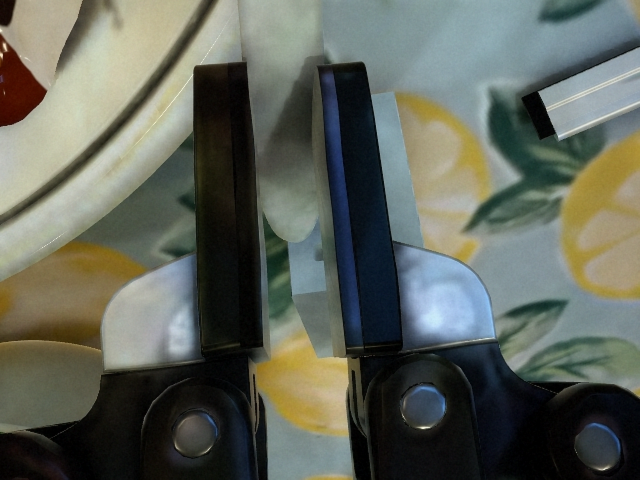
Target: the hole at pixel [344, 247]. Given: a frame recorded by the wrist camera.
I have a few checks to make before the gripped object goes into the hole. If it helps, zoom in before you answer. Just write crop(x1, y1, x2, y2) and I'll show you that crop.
crop(180, 60, 470, 350)
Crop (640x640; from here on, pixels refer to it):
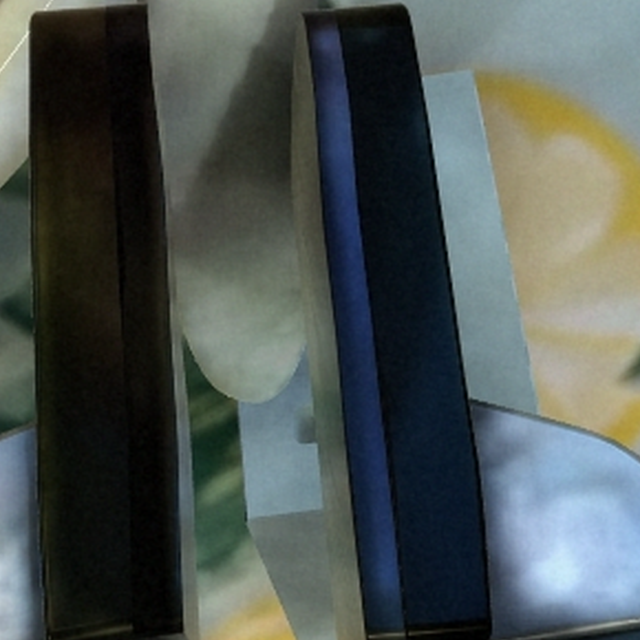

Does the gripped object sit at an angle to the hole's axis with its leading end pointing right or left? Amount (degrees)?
Left, 5°

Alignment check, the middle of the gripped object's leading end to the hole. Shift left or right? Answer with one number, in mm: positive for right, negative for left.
+9.8

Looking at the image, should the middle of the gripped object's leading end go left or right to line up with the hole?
Right
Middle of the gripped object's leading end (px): (259, 397)
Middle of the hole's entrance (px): (363, 414)
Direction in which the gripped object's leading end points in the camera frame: [0.01, 0.45, 0.89]
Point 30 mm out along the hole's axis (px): (338, 258)
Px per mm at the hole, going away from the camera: 8.8
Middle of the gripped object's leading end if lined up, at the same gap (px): (359, 385)
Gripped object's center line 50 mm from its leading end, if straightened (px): (149, 56)
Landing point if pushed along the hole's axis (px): (268, 425)
